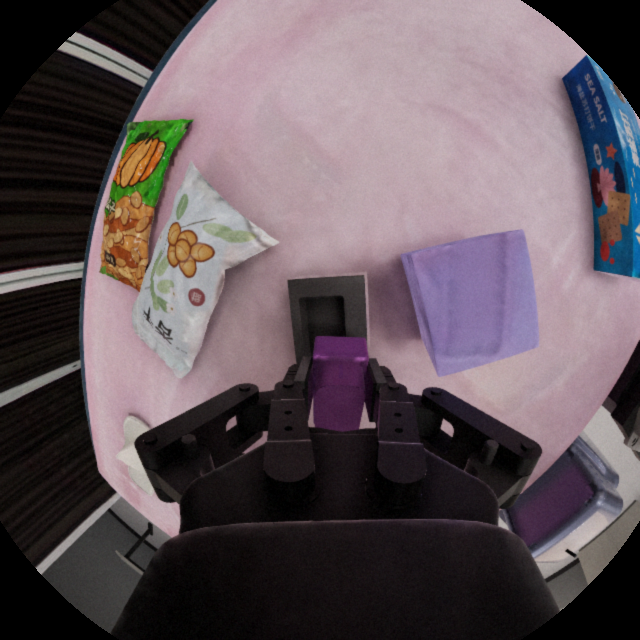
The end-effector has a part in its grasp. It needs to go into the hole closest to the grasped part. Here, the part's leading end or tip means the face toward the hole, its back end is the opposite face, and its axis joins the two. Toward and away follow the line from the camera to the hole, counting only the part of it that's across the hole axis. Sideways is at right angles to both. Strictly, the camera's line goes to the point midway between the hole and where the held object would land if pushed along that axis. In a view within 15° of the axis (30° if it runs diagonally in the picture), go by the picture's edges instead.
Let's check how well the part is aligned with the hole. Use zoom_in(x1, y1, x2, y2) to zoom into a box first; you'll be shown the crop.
zoom_in(240, 220, 460, 440)
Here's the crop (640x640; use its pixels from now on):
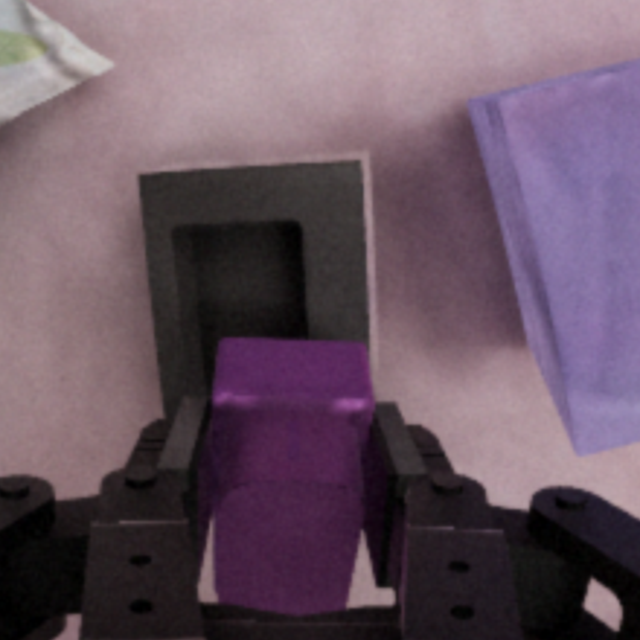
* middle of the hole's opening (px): [245, 353]
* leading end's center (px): [285, 453]
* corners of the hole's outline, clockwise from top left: [170, 225], [301, 219], [315, 473], [196, 469]
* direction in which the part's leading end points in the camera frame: [0.05, -0.52, 0.85]
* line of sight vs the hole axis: 23°
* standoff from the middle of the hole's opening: 18 mm
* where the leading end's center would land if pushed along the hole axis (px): [296, 421]
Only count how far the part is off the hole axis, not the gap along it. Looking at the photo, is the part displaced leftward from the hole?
No
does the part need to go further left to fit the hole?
yes
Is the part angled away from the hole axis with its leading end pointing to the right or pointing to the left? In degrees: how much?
15° left
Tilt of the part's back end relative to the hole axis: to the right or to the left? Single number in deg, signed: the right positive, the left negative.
+15
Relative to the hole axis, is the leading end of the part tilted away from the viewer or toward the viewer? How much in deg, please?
12° toward
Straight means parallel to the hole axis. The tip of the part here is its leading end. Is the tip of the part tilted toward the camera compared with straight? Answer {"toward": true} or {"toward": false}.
{"toward": true}
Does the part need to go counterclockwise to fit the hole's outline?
Yes
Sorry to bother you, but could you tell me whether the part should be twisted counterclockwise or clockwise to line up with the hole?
Counterclockwise
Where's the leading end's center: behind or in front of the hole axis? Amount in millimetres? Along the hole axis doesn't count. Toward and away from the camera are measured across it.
10 mm behind
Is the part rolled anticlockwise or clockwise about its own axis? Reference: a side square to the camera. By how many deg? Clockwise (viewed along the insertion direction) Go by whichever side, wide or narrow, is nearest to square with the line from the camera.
3° clockwise
